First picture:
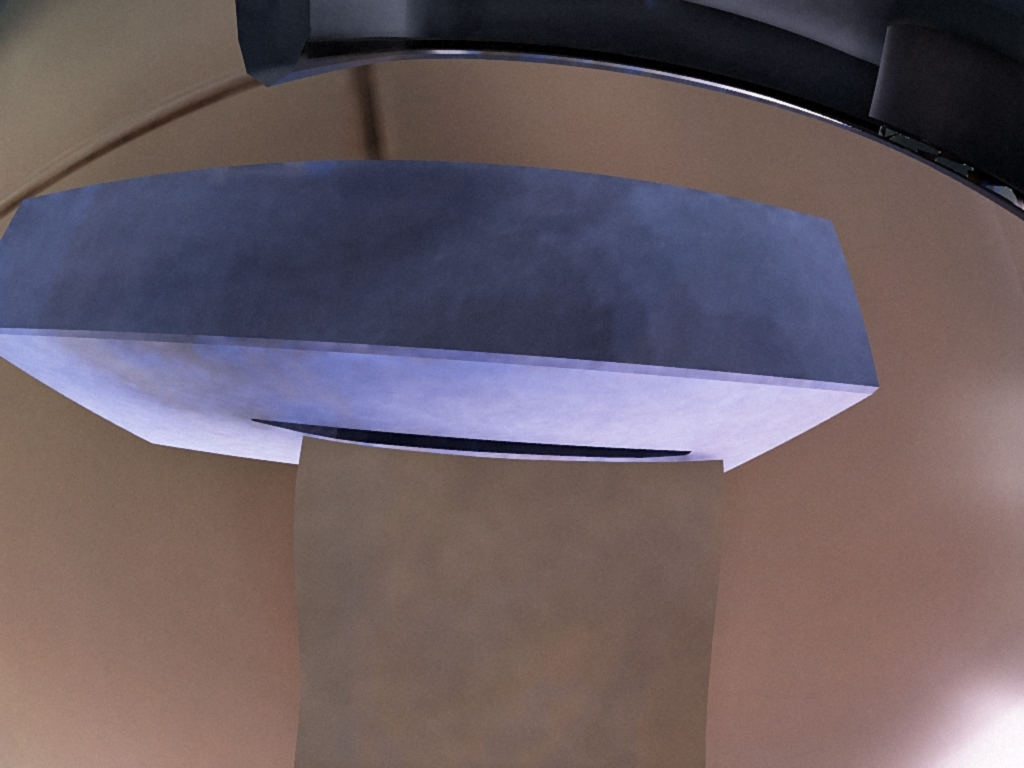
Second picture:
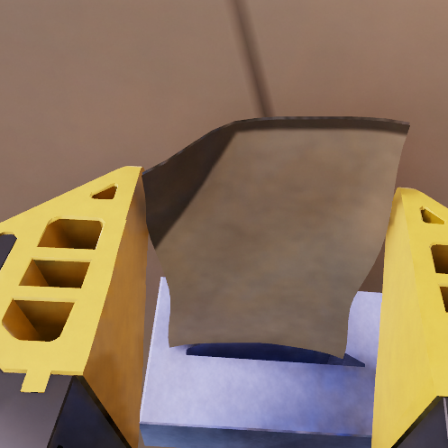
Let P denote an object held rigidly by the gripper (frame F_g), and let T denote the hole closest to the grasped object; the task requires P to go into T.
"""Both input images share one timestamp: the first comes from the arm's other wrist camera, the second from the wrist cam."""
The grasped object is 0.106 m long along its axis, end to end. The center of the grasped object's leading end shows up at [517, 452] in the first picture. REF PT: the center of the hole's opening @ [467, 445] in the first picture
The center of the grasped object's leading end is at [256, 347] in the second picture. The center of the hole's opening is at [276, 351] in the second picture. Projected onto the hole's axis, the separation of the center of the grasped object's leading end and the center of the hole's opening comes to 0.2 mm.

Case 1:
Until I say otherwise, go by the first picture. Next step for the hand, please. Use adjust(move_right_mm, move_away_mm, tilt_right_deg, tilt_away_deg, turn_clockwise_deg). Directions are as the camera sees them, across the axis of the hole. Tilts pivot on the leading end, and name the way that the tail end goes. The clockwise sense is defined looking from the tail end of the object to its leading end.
adjust(-6.5, -0.9, 1, 1, 0)
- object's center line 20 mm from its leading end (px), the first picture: [507, 606]
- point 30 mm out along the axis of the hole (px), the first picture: [451, 679]
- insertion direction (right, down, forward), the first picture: [0.05, -0.93, 0.37]
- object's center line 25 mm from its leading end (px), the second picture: [261, 311]
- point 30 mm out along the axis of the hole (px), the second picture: [284, 306]
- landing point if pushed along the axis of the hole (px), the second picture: [256, 347]
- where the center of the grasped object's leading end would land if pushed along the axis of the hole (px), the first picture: [517, 450]
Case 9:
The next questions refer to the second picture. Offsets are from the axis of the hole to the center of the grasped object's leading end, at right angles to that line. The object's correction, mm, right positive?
6.6 mm
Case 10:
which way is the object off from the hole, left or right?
left
